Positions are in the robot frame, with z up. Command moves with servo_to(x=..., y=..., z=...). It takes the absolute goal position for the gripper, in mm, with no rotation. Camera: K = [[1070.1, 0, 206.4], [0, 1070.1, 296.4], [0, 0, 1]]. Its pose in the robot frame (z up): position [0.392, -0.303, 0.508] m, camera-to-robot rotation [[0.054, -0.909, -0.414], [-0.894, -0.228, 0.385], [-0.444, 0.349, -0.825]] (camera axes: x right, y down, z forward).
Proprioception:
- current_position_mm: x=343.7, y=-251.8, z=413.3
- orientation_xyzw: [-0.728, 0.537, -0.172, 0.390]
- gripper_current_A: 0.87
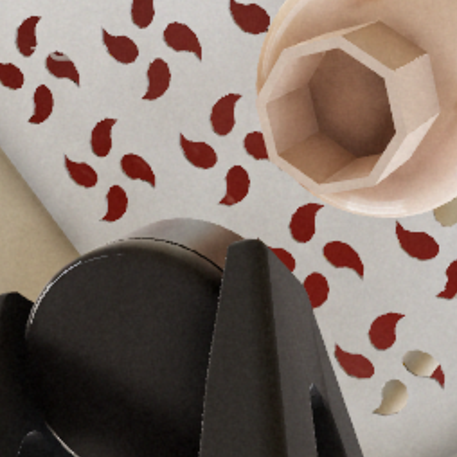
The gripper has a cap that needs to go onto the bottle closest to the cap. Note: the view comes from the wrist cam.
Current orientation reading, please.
[-0.728, 0.537, -0.172, 0.390]
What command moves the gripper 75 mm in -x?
servo_to(x=268.7, y=-251.8, z=413.3)
